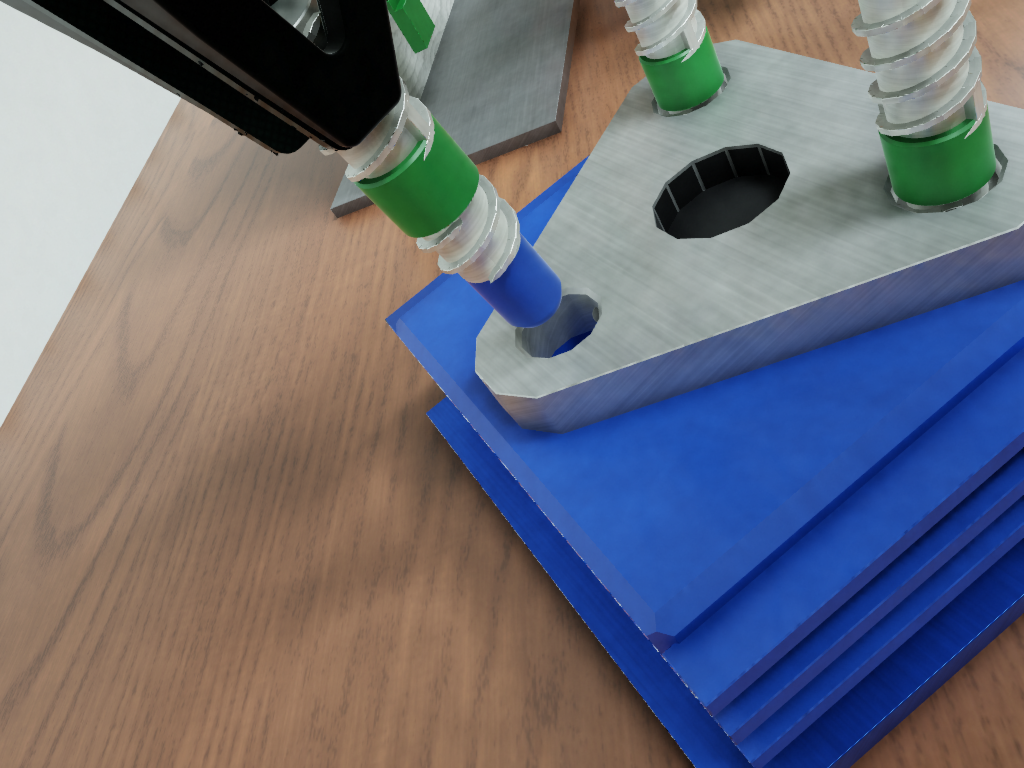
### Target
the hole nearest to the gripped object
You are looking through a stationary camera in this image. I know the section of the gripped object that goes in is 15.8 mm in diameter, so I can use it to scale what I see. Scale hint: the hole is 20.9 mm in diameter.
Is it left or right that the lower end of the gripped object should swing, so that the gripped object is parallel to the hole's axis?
left

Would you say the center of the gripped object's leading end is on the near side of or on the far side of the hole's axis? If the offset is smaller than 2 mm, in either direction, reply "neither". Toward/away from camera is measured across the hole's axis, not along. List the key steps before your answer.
Lower end at (538, 305), hole at (557, 322)
Gap along the axis ≈ 10.0 mm
Pushed straight in, it lands at (556, 333)
Its miss has a component of 9.7 px to the near side
Scale that way ≈ 2.51 px/mm
Offset = 9.7 / 2.51 = 3.9 mm
So: near side

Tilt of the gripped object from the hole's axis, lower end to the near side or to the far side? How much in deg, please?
far side, 5°

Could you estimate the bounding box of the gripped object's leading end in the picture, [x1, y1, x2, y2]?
[513, 280, 564, 331]

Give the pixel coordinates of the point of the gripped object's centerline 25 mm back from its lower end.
(478, 240)

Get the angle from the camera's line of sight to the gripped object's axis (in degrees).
50°

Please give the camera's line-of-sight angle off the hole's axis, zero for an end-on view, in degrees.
53°

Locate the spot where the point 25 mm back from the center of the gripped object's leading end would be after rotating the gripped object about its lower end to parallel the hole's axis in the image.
(487, 226)
